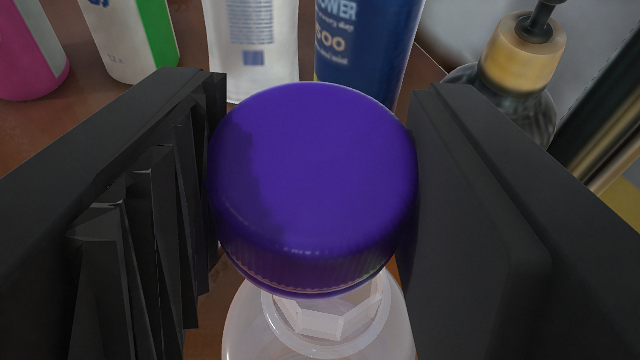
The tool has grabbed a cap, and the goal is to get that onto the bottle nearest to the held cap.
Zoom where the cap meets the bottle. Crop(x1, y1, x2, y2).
crop(180, 50, 490, 360)
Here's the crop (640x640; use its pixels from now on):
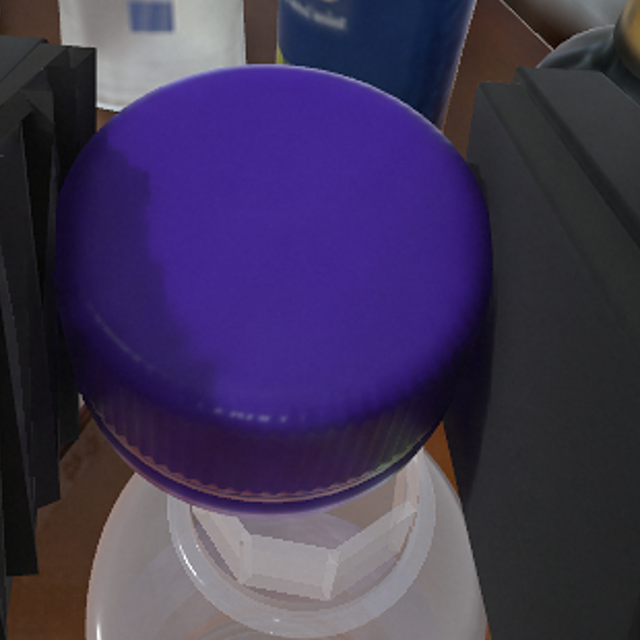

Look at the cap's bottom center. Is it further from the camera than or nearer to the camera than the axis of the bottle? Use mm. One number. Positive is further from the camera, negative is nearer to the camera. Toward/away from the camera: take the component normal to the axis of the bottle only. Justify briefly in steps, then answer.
Bottom at (266, 339), bottle at (308, 445)
Gap along the axis ≈ 25.9 mm
Pushed straight on, it lands at (260, 467)
Its miss has a component of 27.2 px nearer to the camera
Scale that way ≈ 9.23 px/mm
Offset = 27.2 / 9.23 = 2.9 mm
=> -2.9

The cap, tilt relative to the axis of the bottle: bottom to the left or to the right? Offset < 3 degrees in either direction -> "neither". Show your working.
Bottom at (266, 339)
10 mm back along its center line: (272, 269)
If it were straight, that would be at (270, 269)
The difference has a component of 1.9 px to the right
At about 14.08 px/mm, that's 1.9 / 14.08 = 0.1 mm
Its top leans asin(0.1 / 10) = 1° that way, so its bottom points to the left
=> neither

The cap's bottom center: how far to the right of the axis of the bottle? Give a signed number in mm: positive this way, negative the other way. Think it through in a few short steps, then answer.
Bottom at (266, 339), bottle at (308, 445)
Gap along the axis ≈ 25.9 mm
Pushed straight on, it lands at (260, 467)
Its miss has a component of 45.3 px to the left
Scale that way ≈ 9.89 px/mm
Offset = 45.3 / 9.89 = 4.6 mm
=> -4.6
